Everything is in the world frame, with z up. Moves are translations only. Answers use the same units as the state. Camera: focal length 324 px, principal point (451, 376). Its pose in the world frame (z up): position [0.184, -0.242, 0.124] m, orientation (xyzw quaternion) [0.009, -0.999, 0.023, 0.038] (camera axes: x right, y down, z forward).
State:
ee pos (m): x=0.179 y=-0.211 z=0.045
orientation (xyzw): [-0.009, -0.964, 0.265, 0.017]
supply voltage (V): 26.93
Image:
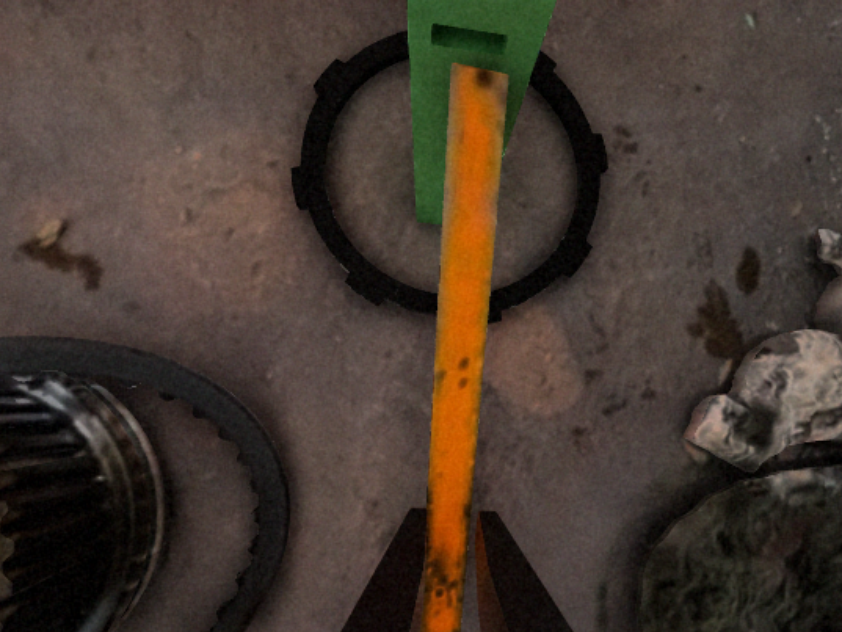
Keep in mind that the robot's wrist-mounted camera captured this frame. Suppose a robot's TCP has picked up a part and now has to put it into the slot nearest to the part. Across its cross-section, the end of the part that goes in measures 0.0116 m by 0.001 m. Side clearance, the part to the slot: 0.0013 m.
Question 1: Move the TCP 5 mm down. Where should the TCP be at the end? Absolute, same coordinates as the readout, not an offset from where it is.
x=0.179 y=-0.211 z=0.040

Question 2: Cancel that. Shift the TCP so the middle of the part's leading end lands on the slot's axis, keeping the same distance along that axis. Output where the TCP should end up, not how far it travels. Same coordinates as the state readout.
x=0.182 y=-0.211 z=0.047
